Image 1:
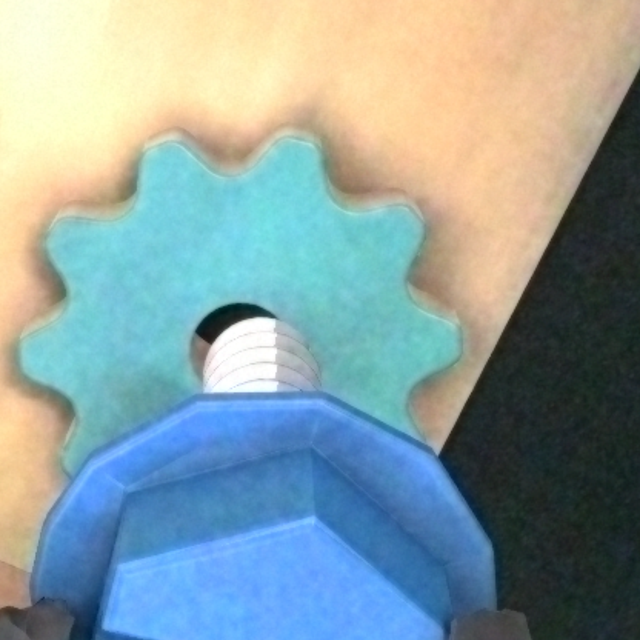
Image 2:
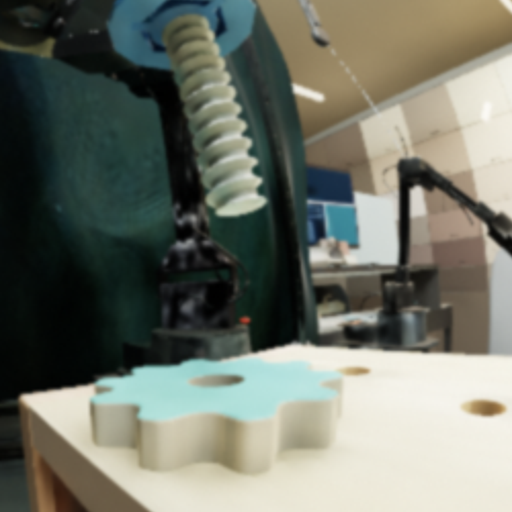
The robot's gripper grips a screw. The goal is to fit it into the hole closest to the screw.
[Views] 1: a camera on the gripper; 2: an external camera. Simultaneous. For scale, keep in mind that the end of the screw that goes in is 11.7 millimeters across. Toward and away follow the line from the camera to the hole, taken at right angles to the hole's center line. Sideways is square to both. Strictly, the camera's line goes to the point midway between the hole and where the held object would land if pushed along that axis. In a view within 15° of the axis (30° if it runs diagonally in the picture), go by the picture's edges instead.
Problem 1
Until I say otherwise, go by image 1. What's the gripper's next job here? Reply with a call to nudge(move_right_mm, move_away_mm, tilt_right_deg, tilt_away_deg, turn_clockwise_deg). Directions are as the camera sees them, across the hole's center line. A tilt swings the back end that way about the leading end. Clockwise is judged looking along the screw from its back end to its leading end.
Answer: nudge(-2.0, 9.2, 0, -4, 0)
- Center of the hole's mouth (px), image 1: (240, 351)
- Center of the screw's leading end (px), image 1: (259, 363)
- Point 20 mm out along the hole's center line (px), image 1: (238, 407)
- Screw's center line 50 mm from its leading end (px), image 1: (259, 620)
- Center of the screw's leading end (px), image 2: (241, 210)
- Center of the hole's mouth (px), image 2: (215, 379)
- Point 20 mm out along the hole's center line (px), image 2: (210, 282)
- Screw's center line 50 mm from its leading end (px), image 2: (181, 14)
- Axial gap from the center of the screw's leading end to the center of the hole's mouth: 33 mm
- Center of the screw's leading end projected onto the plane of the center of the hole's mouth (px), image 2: (253, 384)
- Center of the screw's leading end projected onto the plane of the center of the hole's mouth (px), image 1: (259, 278)
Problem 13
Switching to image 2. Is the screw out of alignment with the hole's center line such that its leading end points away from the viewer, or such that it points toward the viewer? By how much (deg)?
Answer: Toward, 2°
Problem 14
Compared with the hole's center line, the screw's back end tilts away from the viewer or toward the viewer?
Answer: Away
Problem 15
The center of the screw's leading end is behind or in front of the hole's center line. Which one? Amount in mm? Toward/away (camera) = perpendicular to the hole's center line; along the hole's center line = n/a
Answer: In front, 5 mm
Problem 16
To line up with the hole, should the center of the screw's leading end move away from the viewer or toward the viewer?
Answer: Away
